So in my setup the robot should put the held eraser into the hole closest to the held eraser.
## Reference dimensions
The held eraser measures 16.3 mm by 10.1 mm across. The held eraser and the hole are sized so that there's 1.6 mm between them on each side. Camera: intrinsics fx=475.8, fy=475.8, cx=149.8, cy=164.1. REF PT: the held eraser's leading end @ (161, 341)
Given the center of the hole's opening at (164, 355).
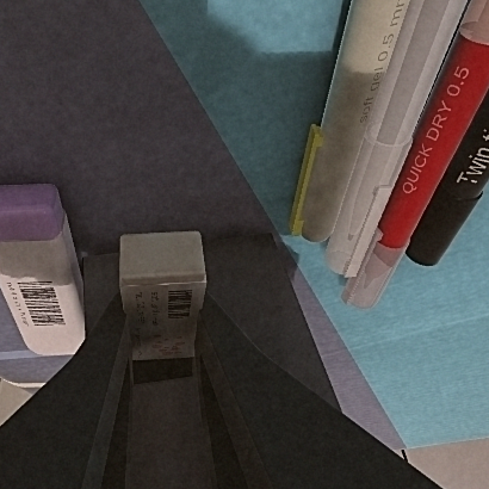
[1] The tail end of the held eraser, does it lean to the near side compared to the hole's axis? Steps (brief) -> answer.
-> If it were straight, the held eraser would be seen about 25° from end-on
It's seen about 18° from end-on
Its tail end leans 25 - 18 = 7° to the near side, so its leading end points to the far side
Final answer: Yes

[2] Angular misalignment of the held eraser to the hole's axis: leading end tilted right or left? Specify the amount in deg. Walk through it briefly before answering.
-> Leading end at (161, 341)
50 mm back along its center line: (161, 255)
If it were straight, that would be at (157, 226)
The difference has a component of 3.2 px right
At about 5.19 px/mm, that's 3.2 / 5.19 = 0.6 mm
Its tail end leans asin(0.6 / 50) = 1° that way, so its leading end points left
Final answer: Left, 1 degree

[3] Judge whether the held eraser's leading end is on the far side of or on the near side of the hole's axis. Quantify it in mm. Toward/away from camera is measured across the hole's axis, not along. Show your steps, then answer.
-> Leading end at (161, 341), hole at (164, 355)
Gap along the axis ≈ 3.5 mm
Pushed straight in, it lands at (162, 347)
Its miss has a component of 7.6 px to the far side
Scale that way ≈ 3.57 px/mm
Offset = 7.6 / 3.57 = 2.1 mm
Final answer: Far side, 2.1 mm

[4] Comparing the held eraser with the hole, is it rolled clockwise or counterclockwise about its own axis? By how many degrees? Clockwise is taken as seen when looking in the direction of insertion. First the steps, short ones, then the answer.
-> Across its leading end, its midline runs from (133, 343) to (190, 340)
Matched to the hole, that would run from (133, 345) to (190, 337)
So it's rolled about 5° clockwise
Final answer: Clockwise, 5 degrees

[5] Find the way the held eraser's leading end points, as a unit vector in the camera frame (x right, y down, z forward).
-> [0.02, 0.62, 0.79]

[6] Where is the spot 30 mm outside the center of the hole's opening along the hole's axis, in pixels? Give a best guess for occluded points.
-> (162, 297)
